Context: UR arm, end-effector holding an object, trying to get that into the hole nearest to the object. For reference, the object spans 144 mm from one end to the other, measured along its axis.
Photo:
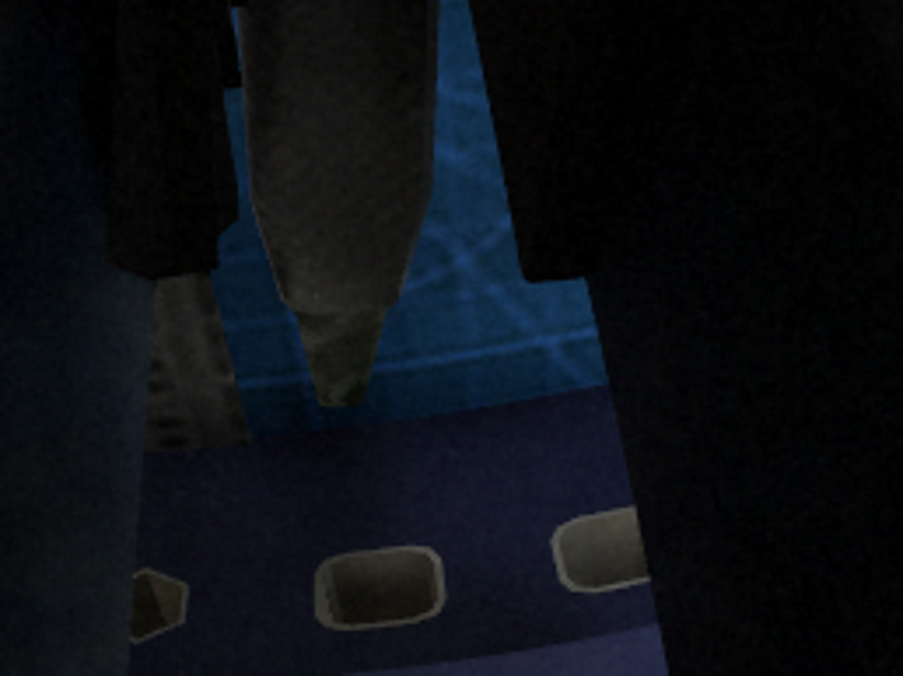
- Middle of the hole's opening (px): [379, 587]
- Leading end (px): [341, 404]
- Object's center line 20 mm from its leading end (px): [339, 257]
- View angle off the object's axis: 38.5°
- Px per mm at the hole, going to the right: 9.4

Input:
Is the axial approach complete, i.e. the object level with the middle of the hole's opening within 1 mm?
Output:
No
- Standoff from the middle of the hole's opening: 32 mm
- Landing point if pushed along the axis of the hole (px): [380, 600]
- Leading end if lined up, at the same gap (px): [340, 390]

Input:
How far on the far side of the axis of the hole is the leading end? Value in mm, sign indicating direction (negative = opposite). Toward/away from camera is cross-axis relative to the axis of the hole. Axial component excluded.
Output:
-2

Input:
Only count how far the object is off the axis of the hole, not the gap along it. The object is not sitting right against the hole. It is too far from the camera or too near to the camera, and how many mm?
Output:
Too near to the camera, by 2 mm.

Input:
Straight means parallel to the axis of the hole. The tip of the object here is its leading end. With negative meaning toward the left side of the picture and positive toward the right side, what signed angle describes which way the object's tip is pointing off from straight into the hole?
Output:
-6.3°

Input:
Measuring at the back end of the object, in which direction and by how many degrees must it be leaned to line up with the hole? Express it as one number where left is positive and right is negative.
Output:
+6.3°

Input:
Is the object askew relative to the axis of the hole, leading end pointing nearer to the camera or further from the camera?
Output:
Further

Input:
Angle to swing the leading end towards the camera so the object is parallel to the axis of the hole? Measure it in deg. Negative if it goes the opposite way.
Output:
8.7
